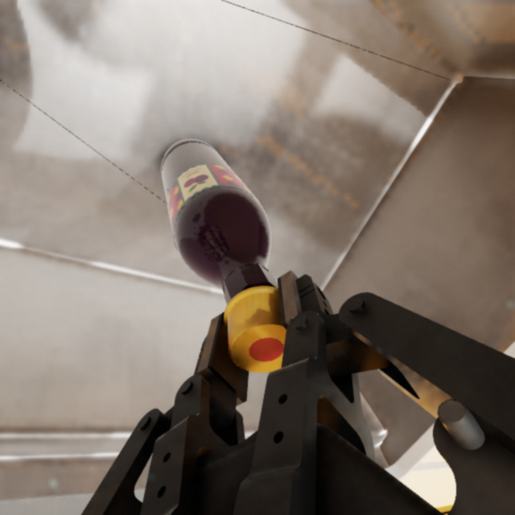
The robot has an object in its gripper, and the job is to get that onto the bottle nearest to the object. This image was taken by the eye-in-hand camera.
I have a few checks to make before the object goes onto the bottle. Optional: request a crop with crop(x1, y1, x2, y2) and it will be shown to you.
crop(210, 270, 320, 380)
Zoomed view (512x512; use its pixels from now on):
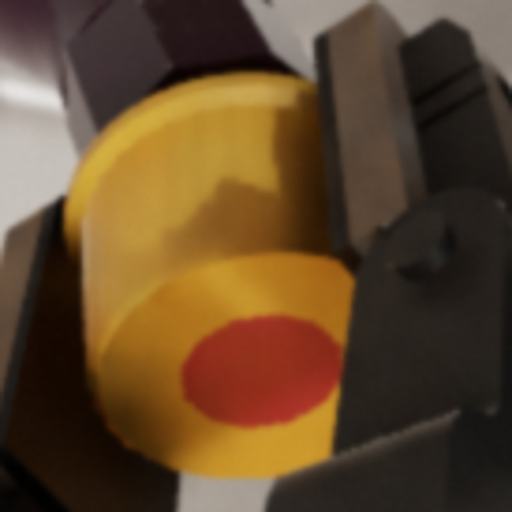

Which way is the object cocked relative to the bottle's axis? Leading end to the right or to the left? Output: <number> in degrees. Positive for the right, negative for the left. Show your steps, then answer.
Leading end at (236, 209)
10 mm back along its center line: (248, 286)
If it were straight, that would be at (270, 280)
The difference has a component of 21.6 px to the left
At about 11.04 px/mm, that's 21.6 / 11.04 = 2.0 mm
Its back end leans asin(2.0 / 10) = 12° that way, so its leading end points to the right
Answer: 12

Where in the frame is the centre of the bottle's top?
(218, 160)

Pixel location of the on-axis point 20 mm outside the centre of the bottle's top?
(285, 300)

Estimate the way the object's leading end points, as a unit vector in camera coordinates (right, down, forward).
[-0.10, -0.55, 0.83]

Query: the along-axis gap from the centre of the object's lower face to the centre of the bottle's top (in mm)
7.1 mm

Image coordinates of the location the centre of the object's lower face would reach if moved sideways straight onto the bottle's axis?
(240, 206)

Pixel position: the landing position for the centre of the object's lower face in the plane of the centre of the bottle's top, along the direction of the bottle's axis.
(214, 162)
